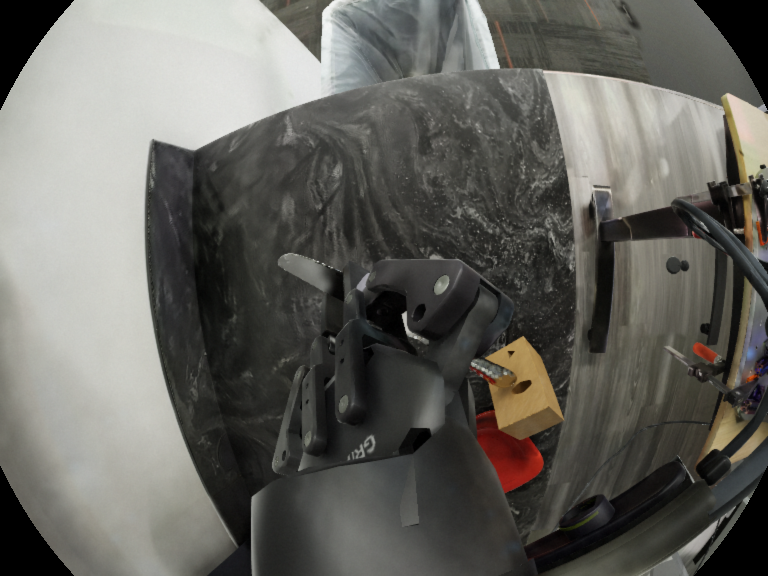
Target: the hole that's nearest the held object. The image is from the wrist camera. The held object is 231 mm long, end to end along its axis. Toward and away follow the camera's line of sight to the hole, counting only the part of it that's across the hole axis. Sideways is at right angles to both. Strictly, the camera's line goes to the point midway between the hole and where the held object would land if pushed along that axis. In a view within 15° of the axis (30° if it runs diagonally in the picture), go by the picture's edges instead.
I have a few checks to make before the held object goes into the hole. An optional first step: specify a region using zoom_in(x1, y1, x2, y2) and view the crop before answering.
zoom_in(440, 340, 540, 440)
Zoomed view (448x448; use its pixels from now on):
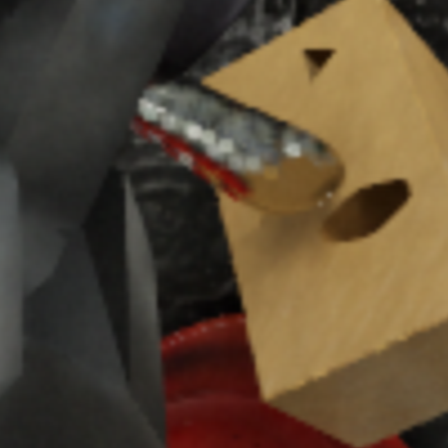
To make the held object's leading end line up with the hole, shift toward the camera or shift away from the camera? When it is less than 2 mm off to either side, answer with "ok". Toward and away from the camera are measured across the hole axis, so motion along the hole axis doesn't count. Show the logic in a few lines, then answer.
Leading end at [322, 194], hole at [365, 211]
Gap along the axis ≈ 9.3 mm
Pushed straight in, it lands at [339, 208]
Its miss has a component of 21.8 px away from the camera
Scale that way ≈ 3.72 px/mm
Offset = 21.8 / 3.72 = 5.9 mm
So: Toward
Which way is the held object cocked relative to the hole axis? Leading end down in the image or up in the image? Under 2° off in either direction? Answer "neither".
Up
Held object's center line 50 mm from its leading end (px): [190, 122]
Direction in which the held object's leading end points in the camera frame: [0.78, 0.49, 0.39]
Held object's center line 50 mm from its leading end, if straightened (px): [214, 104]
